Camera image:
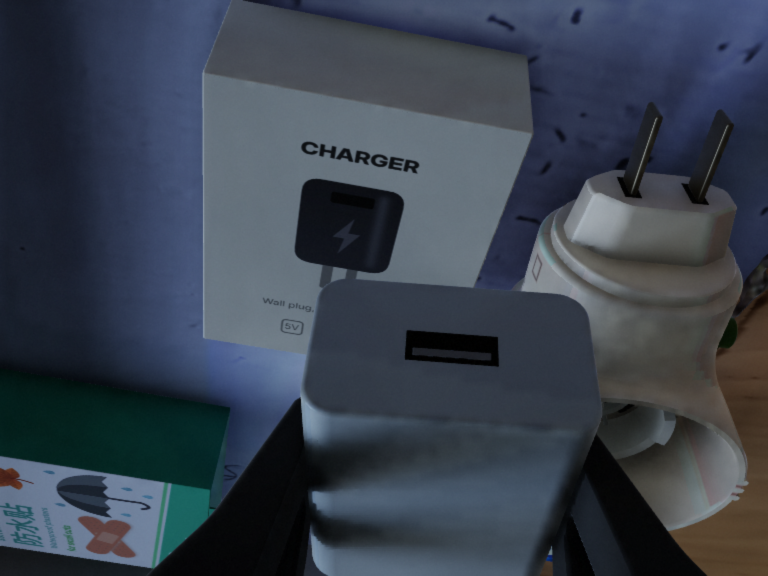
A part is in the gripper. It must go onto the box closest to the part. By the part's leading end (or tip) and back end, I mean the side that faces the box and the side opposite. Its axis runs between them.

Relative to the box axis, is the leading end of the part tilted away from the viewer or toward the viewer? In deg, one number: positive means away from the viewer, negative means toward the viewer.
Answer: 3
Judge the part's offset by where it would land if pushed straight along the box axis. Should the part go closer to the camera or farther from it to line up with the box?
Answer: Farther
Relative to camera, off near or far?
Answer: Near
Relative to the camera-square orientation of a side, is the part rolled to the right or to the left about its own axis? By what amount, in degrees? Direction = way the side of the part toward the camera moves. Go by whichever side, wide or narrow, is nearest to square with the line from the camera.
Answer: right, 4 deg
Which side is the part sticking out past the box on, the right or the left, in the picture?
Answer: right
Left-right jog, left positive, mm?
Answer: 19.8 mm
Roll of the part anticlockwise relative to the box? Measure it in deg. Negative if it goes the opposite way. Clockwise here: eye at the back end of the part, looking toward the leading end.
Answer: 8
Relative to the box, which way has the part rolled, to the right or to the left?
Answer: left
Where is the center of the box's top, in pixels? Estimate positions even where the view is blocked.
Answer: (342, 252)
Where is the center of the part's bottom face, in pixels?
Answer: (439, 383)
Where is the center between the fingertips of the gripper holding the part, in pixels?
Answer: (437, 430)
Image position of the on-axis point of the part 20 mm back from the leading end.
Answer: (436, 489)
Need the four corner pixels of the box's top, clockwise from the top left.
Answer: (200, 70), (536, 132), (440, 377), (202, 339)
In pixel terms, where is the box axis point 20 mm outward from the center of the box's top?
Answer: (330, 331)
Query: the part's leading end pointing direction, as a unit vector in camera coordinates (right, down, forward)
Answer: [0.07, -0.71, 0.70]
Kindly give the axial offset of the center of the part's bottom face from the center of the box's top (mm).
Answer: 32.3 mm
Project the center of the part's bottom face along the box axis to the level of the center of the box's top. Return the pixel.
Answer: (444, 246)
